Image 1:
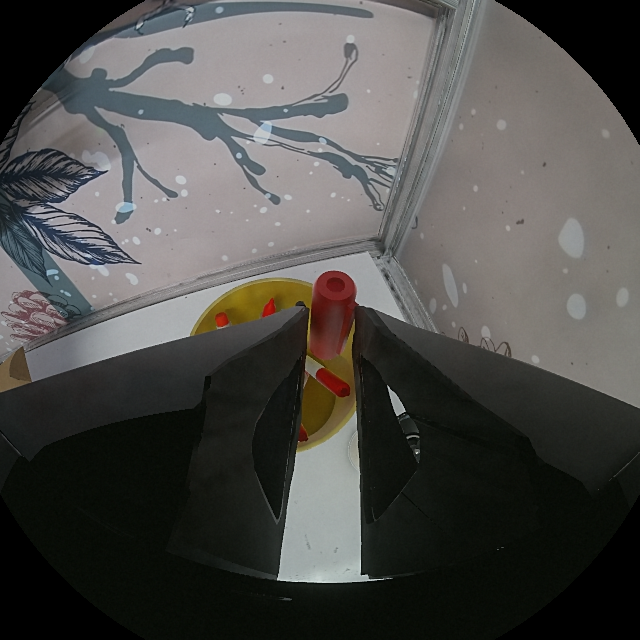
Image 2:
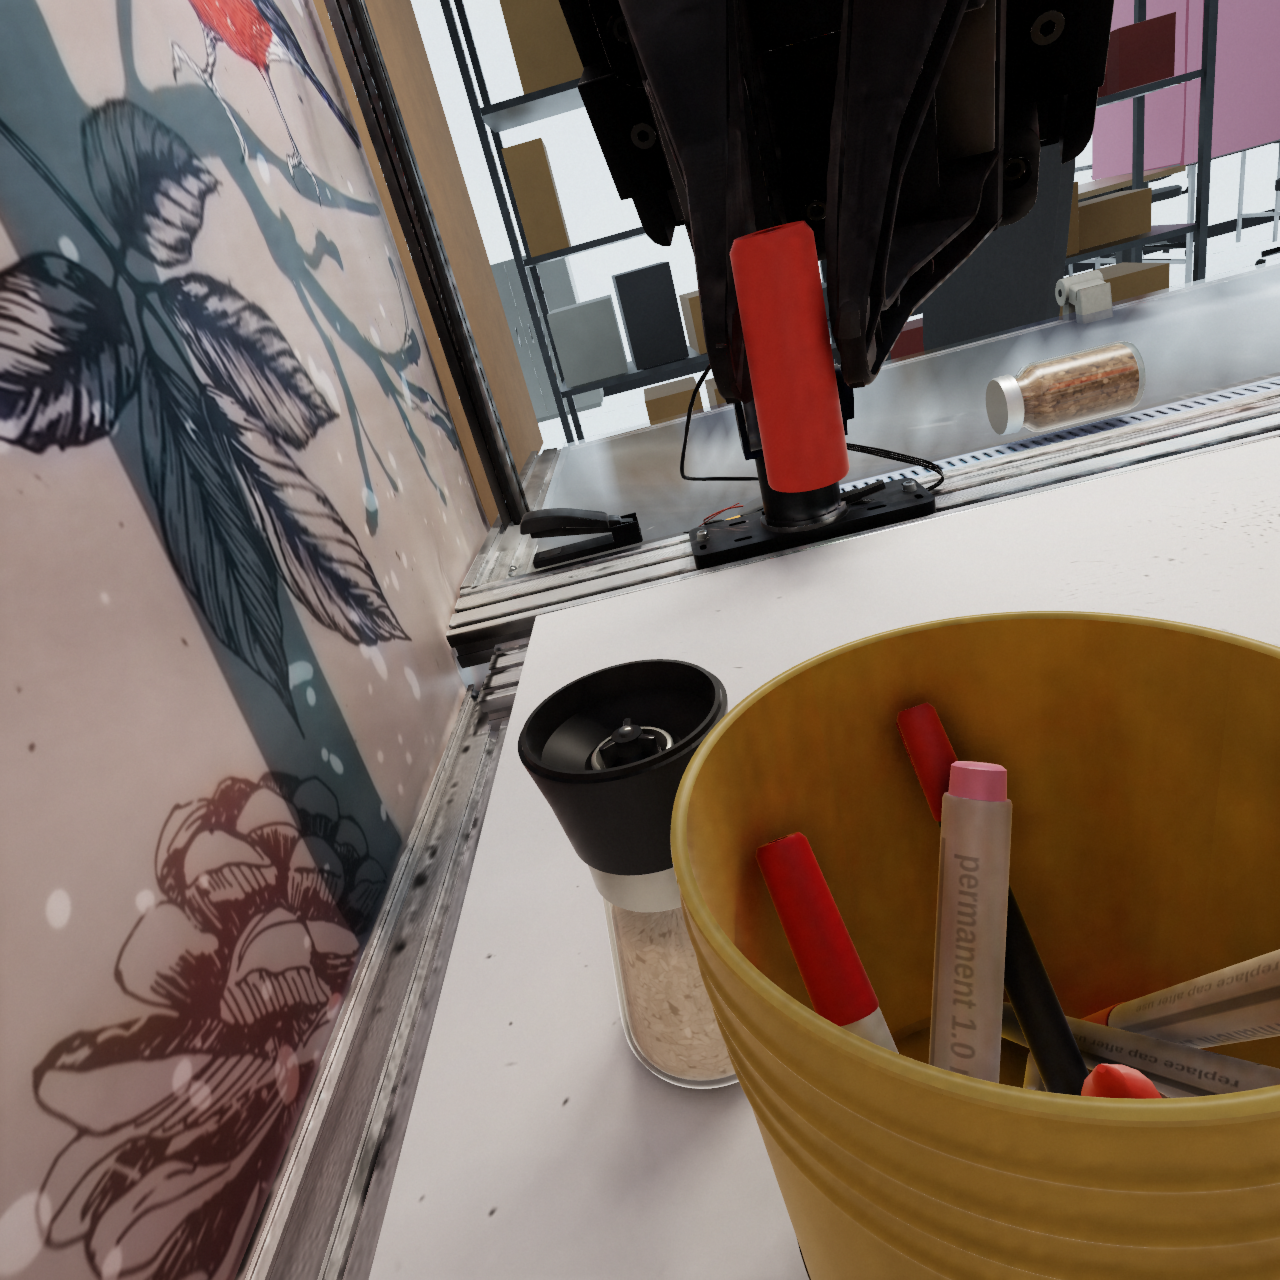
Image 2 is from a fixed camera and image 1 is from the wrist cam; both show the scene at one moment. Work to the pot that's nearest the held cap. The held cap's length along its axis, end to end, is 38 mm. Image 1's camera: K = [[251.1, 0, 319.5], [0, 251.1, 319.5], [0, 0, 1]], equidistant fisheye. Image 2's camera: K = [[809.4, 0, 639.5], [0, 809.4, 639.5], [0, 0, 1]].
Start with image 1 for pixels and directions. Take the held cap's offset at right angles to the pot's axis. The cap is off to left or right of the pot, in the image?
Right

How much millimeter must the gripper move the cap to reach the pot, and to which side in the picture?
26.0 mm to the left

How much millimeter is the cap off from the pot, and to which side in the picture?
26.0 mm to the right

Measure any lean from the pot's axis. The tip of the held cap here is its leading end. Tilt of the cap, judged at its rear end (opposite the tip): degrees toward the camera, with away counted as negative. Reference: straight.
-3°

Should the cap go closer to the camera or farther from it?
Farther

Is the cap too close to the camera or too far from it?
Too close
